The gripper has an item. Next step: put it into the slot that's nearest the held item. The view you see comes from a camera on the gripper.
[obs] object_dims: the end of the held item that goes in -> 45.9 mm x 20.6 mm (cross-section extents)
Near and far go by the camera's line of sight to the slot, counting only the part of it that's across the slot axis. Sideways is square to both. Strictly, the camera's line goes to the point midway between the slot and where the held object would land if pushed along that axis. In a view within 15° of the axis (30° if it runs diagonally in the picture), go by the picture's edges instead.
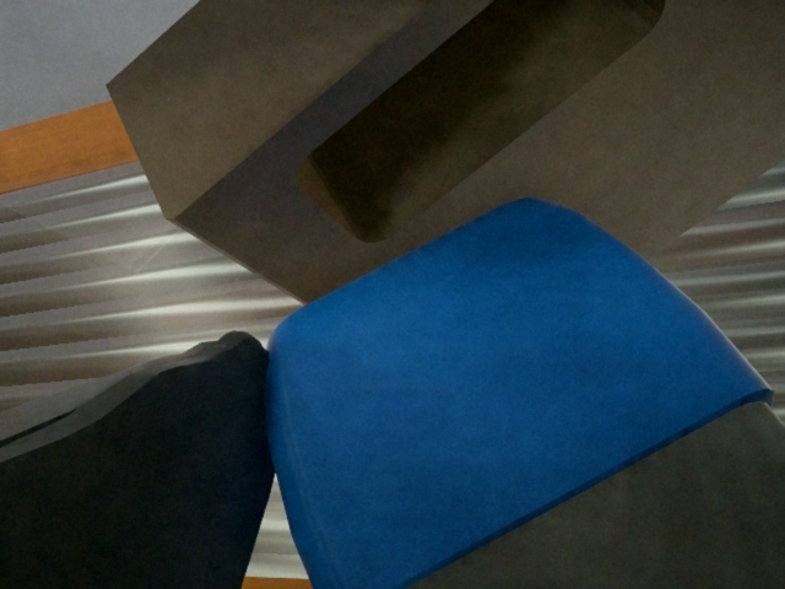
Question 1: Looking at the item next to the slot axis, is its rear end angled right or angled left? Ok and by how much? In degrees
0°
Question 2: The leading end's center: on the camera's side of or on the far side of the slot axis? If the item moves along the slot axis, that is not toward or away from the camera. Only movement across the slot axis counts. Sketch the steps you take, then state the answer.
Leading end at (413, 293), slot at (486, 92)
Gap along the axis ≈ 10.0 mm
Pushed straight in, it lands at (378, 238)
Its miss has a component of 51.5 px away from the camera
Scale that way ≈ 5.0 px/mm
Offset = 51.5 / 5.0 = 10.3 mm
So: far side
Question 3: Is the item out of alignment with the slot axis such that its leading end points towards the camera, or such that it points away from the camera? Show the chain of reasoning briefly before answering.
Leading end at (413, 293)
30 mm back along its center line: (536, 495)
If it were straight, that would be at (545, 501)
The difference has a component of 9.1 px towards the camera
At about 2.91 px/mm, that's 9.1 / 2.91 = 3.1 mm
Its rear end leans asin(3.1 / 30) = 6° that way, so its leading end points away from the camera
So: away
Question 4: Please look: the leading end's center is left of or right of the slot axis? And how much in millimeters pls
21.2 mm left
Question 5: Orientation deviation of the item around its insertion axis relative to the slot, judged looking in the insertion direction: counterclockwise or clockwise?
clockwise
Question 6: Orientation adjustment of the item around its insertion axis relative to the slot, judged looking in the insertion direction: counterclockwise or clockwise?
counterclockwise
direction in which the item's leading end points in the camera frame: [-0.40, -0.68, 0.62]
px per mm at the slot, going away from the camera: 5.6
